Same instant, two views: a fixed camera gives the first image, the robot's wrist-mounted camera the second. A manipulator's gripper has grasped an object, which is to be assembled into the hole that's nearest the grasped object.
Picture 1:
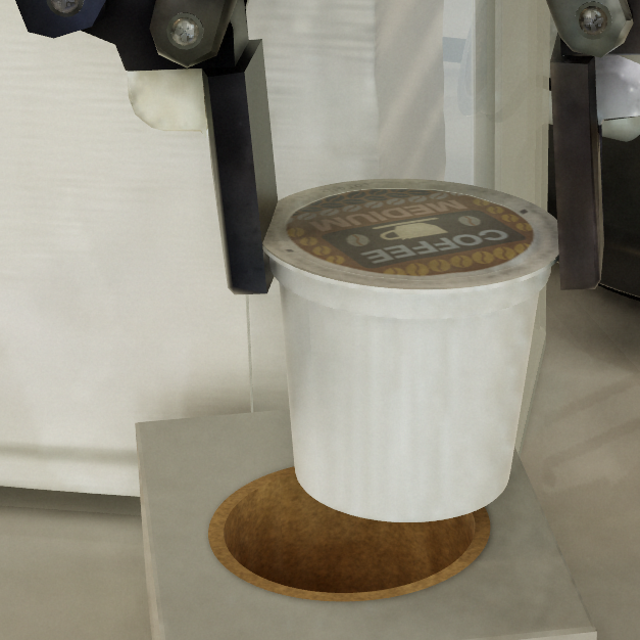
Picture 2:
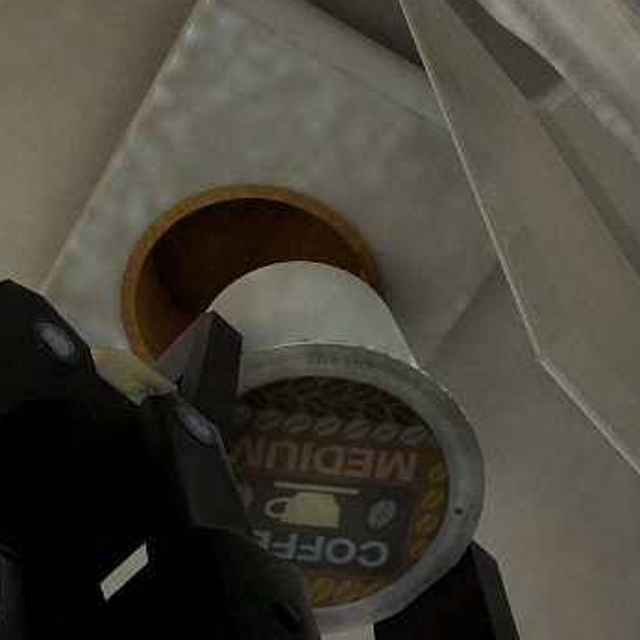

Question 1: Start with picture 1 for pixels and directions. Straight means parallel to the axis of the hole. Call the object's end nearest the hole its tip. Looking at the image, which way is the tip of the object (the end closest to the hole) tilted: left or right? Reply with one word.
left

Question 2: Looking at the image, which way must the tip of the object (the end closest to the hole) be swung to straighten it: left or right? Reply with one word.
right

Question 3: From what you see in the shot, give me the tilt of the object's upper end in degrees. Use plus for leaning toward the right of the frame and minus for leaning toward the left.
3°

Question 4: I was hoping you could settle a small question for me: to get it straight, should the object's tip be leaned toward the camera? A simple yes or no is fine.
No

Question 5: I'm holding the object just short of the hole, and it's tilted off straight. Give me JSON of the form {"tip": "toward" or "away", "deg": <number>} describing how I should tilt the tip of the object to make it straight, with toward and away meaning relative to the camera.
{"tip": "away", "deg": 2}

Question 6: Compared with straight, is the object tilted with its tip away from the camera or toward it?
It's tilted with its tip toward the camera.

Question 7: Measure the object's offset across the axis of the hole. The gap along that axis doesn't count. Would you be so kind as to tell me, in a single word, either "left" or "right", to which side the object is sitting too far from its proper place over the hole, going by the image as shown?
right

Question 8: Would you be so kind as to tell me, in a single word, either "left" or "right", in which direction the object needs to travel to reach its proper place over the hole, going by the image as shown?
left

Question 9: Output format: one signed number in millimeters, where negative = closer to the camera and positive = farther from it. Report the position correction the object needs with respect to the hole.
-1.4

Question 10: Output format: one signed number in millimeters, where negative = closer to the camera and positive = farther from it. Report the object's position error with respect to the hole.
1.4
